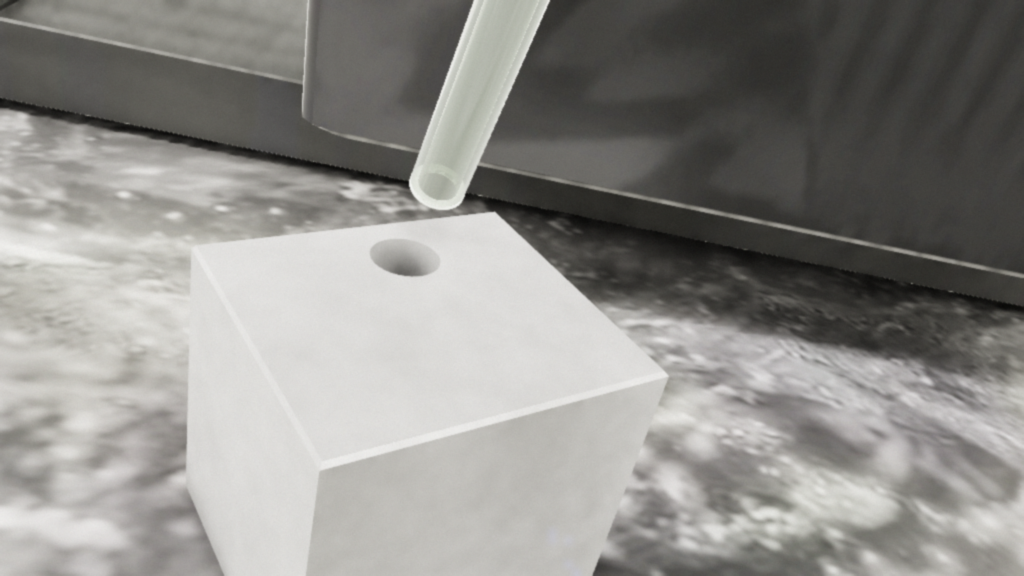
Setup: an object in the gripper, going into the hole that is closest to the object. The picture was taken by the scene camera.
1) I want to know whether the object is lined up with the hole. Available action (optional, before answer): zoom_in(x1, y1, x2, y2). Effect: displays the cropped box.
zoom_in(270, 10, 630, 370)
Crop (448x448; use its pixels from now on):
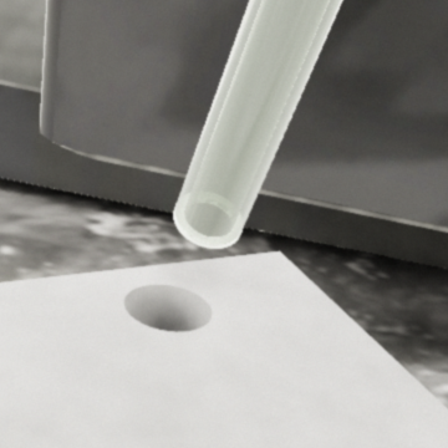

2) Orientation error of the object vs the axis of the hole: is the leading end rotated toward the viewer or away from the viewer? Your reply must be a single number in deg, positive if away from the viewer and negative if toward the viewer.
+20

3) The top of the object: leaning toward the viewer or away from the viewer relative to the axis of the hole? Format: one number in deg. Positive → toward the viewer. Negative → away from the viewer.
+20

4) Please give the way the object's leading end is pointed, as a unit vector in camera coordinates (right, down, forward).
[-0.33, 0.57, 0.75]

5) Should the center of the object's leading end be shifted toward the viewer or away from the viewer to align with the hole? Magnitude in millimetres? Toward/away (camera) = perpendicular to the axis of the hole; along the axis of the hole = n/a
7.0 mm toward

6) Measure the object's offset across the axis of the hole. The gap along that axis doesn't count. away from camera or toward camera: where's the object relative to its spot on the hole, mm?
away from camera, 7.0 mm

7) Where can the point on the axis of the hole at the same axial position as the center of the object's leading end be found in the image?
(180, 239)

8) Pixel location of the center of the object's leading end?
(207, 221)

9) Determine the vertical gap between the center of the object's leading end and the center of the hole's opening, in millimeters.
10.6

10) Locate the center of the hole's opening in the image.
(168, 307)

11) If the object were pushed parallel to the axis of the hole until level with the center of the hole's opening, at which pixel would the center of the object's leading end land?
(195, 287)

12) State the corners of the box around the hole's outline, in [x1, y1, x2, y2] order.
[124, 284, 212, 331]
